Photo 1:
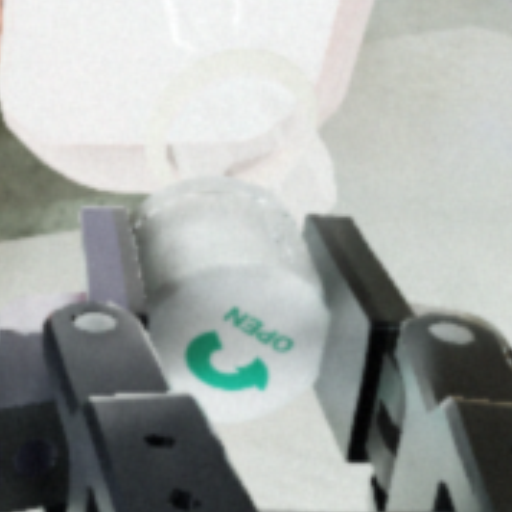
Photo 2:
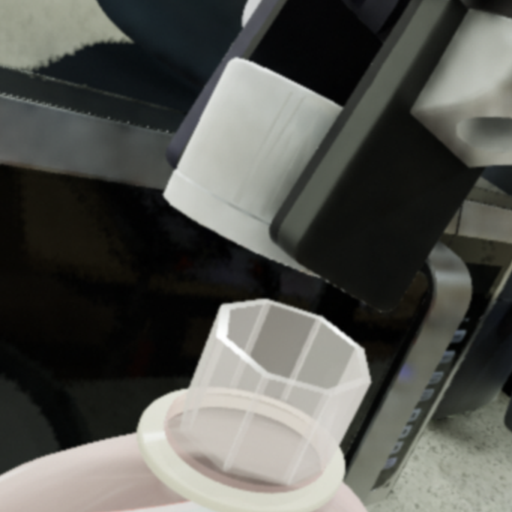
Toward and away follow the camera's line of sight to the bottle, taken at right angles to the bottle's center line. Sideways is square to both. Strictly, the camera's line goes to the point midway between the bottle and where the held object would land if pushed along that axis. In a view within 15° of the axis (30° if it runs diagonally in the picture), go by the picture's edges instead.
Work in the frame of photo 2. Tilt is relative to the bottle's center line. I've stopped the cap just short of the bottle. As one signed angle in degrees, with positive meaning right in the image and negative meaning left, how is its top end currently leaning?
2°

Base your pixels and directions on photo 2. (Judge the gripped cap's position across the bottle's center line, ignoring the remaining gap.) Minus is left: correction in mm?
10.1 mm

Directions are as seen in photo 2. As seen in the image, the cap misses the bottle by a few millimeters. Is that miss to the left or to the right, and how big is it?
To the left, 10.1 mm

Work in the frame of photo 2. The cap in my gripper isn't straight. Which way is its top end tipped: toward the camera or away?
Away from the camera.

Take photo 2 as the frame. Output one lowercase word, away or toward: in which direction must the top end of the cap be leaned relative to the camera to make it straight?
toward

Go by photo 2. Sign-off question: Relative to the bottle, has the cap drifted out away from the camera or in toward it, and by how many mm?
Out away from the camera, 8.3 mm

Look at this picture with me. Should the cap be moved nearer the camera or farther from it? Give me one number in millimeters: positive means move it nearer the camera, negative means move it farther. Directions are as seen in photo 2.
+8.3 mm

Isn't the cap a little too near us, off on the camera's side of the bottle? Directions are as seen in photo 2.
No
